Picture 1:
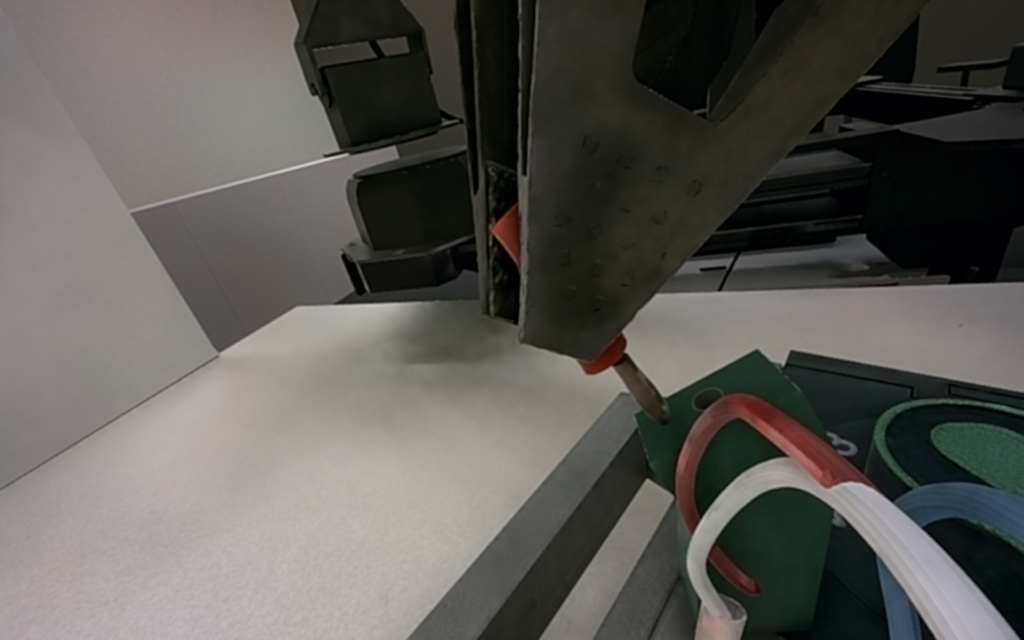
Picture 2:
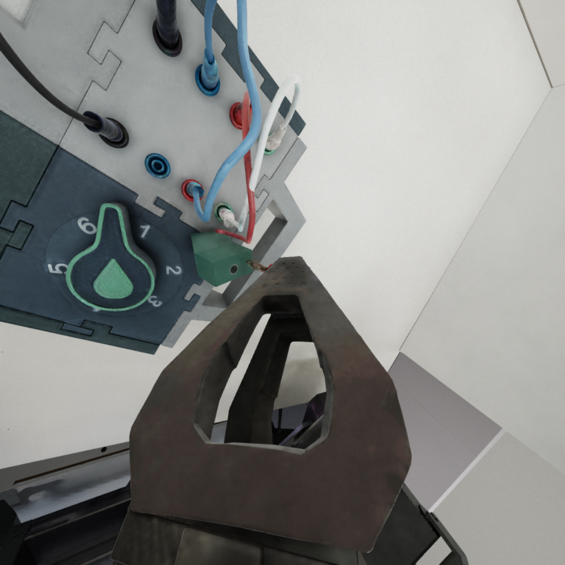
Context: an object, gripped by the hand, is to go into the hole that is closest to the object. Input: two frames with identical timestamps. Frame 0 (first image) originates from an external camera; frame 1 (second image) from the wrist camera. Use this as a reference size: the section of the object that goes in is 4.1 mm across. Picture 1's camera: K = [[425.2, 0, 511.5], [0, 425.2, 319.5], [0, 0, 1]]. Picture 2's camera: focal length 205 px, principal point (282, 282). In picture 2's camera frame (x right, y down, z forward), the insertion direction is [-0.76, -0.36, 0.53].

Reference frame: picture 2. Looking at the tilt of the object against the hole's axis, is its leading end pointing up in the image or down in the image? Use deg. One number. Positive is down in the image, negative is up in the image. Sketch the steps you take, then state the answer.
Leading end at (247, 261)
10 mm back along its center line: (260, 267)
If it were straight, that would be at (260, 267)
The difference has a component of 0.1 px down in the image
At about 1.89 px/mm, that's 0.1 / 1.89 = 0.1 mm
Its back end leans asin(0.1 / 10) = 1° that way, so its leading end points up in the image
Final answer: -1
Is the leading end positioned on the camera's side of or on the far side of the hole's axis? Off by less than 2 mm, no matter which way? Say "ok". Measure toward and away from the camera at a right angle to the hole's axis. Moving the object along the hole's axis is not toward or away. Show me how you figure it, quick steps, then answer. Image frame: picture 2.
Picture 2: leading end at (247, 261), hole at (234, 269)
Picture 1: leading end at (665, 420), hole at (707, 399)
Let g be the gap along the axis, d the offset away from picture 2's camera, and s the offset downward in picture 2
s ≈ -7.0 mm
In picture 2 it looks 4.6 mm out along the axis: 0.7 g + 0.71 d + 0.03 s = 4.6
In picture 1 it looks -7.8 mm across the axis (right is positive): -0.78 d + 0.63 s = -7.8
Solving: g = 2.5 mm, d = 4.3 mm
Final answer: Far side
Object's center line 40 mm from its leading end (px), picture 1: (530, 231)
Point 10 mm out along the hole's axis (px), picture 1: (678, 357)
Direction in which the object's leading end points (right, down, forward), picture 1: [0.59, 0.76, 0.27]
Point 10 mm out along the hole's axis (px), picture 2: (246, 275)
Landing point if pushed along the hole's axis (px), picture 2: (244, 260)
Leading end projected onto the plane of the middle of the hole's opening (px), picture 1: (672, 429)
